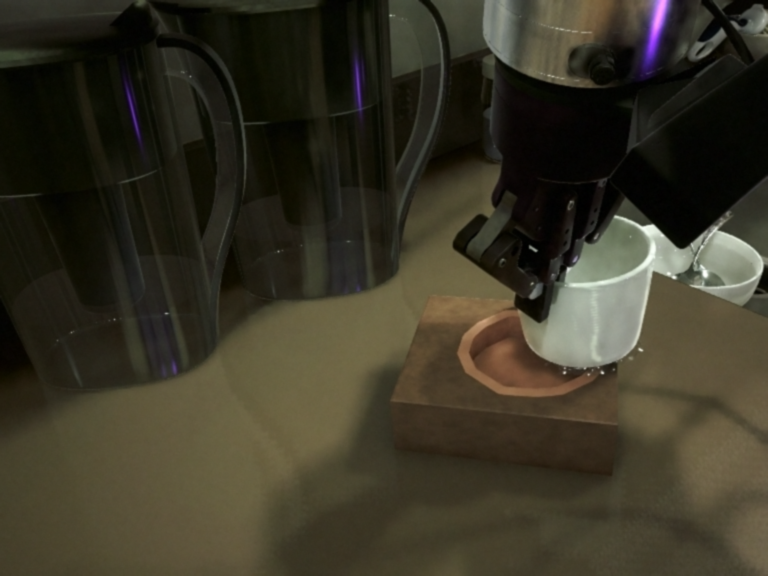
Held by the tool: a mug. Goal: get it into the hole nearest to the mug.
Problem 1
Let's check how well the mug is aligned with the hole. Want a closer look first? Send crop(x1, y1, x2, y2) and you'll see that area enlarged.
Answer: crop(390, 80, 740, 430)
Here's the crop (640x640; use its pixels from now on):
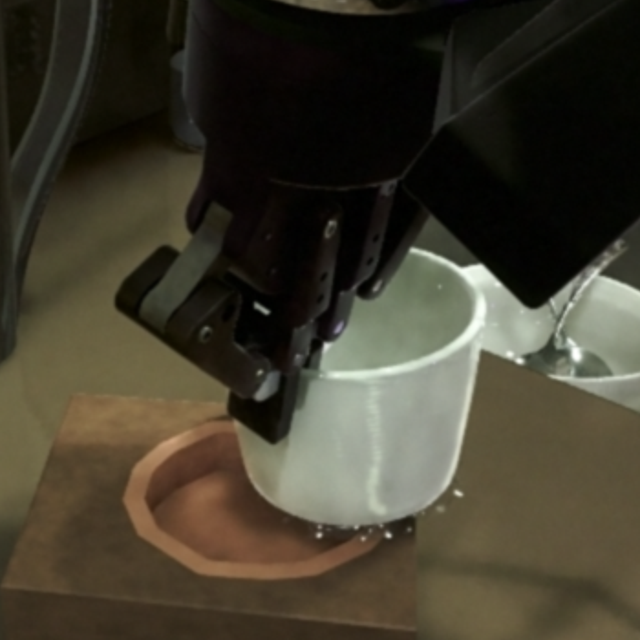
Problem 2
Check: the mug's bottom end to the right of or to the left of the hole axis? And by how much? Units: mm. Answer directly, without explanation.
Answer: 33 mm right
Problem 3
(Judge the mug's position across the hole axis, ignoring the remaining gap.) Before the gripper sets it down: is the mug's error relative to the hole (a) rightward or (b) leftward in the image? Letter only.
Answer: a
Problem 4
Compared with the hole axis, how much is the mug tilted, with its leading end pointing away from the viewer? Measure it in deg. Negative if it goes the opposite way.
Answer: 2
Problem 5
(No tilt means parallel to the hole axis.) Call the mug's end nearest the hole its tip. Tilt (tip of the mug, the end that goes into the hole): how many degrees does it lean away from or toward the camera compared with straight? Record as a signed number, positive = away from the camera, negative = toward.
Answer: 2°
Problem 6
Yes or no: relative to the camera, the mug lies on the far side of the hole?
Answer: Yes
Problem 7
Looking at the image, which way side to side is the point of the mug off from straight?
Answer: Right
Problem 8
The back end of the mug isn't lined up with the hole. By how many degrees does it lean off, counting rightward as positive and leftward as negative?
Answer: -4°
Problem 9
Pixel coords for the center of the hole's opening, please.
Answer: (254, 493)
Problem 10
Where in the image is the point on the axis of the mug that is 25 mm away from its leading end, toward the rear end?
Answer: (346, 413)
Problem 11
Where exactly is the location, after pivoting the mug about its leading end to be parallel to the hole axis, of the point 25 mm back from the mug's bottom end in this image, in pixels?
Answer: (351, 412)
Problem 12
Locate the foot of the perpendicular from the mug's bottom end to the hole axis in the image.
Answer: (254, 480)
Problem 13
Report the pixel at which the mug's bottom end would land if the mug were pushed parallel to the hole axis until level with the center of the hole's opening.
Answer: (346, 483)
